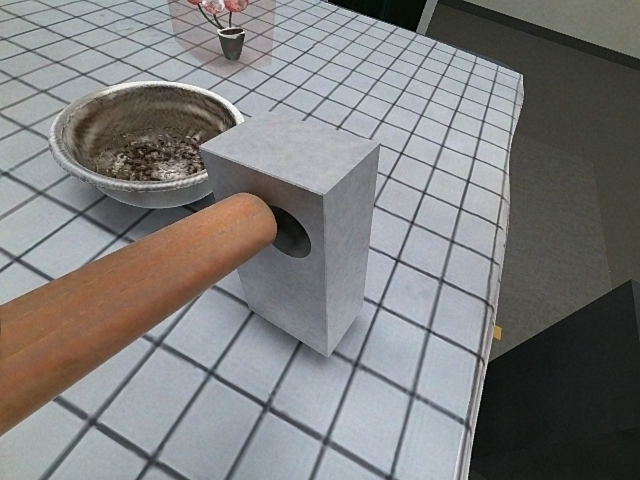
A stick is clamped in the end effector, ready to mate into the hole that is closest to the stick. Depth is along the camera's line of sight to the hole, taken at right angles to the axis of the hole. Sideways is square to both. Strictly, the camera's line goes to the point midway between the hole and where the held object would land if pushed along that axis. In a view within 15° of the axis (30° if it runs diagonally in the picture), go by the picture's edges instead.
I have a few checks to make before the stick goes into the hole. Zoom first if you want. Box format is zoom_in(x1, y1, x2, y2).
zoom_in(40, 70, 390, 420)
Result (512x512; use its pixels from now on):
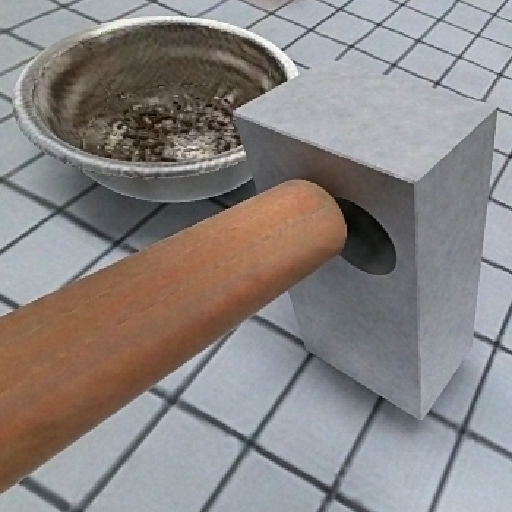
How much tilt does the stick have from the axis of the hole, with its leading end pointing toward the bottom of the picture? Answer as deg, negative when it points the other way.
6
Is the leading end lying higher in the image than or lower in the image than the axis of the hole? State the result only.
Higher
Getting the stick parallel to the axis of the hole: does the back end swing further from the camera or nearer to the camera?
Further
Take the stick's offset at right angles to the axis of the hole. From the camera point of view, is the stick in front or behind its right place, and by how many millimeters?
Behind, 4.0 mm
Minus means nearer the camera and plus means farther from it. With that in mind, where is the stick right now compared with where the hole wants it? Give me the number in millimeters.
+4.0 mm
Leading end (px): (315, 216)
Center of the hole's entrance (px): (355, 237)
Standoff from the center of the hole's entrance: 3.1 mm
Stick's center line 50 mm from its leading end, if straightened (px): (175, 331)
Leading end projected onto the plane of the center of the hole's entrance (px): (322, 210)
